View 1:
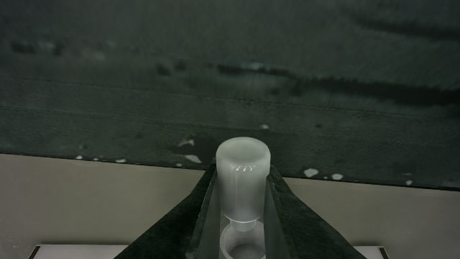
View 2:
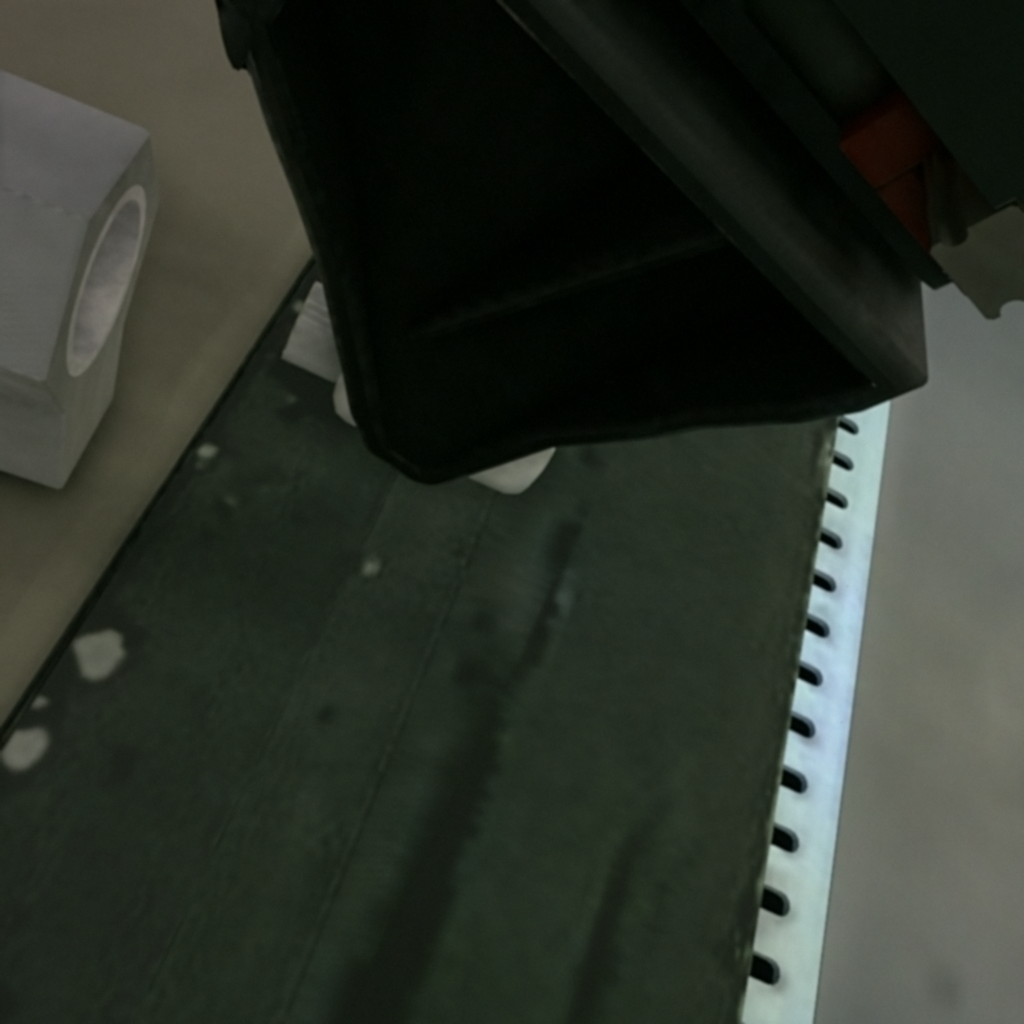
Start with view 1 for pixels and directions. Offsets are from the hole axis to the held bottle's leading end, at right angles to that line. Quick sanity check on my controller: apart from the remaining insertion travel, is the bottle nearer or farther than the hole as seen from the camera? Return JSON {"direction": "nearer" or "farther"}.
{"direction": "nearer"}
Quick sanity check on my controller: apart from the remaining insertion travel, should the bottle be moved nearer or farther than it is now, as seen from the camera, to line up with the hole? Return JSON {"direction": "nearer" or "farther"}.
{"direction": "farther"}
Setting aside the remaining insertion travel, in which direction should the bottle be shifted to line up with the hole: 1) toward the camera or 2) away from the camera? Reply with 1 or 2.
2
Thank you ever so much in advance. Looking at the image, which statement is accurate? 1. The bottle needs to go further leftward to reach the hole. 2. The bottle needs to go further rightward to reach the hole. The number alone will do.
2
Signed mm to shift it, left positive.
-1.6 mm
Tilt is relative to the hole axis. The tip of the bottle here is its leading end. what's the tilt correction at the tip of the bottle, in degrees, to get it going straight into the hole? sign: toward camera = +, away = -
-6°
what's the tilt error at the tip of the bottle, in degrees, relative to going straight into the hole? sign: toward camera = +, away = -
+6°
